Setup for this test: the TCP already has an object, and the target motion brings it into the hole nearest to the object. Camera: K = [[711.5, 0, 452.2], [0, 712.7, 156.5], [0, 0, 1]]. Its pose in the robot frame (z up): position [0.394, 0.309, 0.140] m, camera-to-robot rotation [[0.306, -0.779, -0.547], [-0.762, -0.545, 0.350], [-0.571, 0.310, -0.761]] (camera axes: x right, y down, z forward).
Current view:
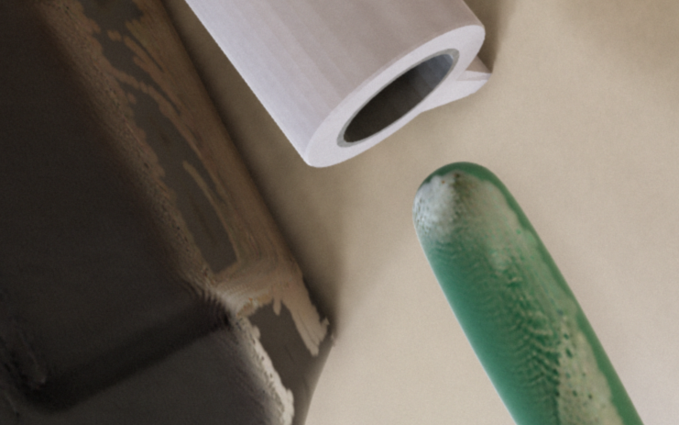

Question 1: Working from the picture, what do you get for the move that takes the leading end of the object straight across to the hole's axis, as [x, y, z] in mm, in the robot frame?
[11.0, -4.0, 10.0]
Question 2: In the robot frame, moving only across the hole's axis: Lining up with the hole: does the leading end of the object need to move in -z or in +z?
+z
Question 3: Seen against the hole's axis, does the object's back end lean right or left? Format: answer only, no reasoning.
left
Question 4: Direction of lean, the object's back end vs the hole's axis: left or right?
left
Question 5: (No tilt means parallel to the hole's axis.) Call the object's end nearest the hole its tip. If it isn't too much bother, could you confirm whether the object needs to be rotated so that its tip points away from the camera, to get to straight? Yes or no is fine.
No
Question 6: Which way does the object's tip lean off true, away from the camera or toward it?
Away
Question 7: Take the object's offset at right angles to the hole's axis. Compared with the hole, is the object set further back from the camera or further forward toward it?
Further back
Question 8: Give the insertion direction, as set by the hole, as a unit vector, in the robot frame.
[0.34, 0.94, 0.00]
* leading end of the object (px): (438, 170)
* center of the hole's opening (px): (399, 99)
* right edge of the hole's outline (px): (453, 57)
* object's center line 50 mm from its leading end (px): (568, 397)
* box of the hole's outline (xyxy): [343, 54, 452, 142]
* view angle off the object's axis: 74.6°
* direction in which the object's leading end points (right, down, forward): [-0.48, -0.83, 0.27]
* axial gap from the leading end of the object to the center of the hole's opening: 12.9 mm
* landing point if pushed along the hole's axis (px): (400, 121)
